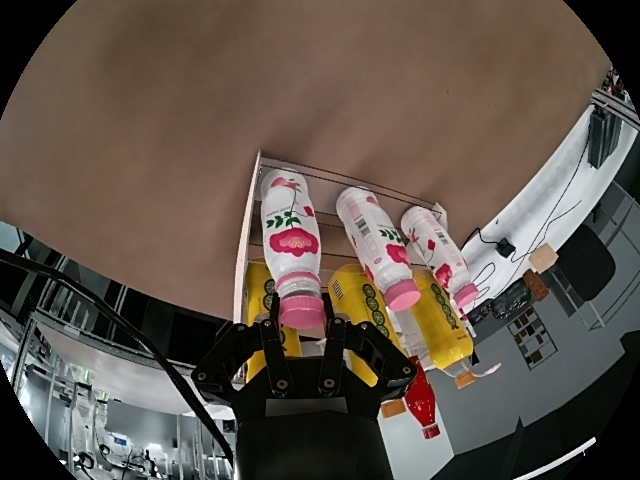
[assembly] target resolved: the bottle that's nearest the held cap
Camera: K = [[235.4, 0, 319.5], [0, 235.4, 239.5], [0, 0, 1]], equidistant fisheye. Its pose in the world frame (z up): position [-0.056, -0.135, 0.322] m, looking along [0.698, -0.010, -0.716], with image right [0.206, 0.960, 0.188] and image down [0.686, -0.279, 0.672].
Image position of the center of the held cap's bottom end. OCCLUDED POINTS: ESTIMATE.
[301, 307]
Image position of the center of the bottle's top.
[300, 300]
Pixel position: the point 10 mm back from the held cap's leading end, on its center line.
[302, 317]
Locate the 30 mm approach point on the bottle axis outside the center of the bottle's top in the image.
[305, 331]
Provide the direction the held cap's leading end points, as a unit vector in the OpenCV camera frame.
[-0.07, -0.70, 0.71]
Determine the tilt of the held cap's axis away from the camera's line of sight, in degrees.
61
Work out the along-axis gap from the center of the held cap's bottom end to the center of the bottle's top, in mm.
5.2
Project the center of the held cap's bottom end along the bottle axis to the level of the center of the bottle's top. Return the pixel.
[301, 302]
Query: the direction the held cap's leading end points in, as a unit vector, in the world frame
[0.00, 0.12, -0.99]
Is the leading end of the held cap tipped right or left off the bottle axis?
Right
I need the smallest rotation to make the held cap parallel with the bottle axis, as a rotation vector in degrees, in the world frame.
[-7, 0, 0]
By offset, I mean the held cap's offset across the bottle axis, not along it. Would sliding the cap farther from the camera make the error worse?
Yes
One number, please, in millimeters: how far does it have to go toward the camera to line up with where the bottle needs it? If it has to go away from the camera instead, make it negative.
+3.9 mm
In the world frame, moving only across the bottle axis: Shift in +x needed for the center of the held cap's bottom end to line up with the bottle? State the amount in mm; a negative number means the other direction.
-4.0
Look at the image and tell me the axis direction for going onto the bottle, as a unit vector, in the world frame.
[0.00, 0.00, -1.00]
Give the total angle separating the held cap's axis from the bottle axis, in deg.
7
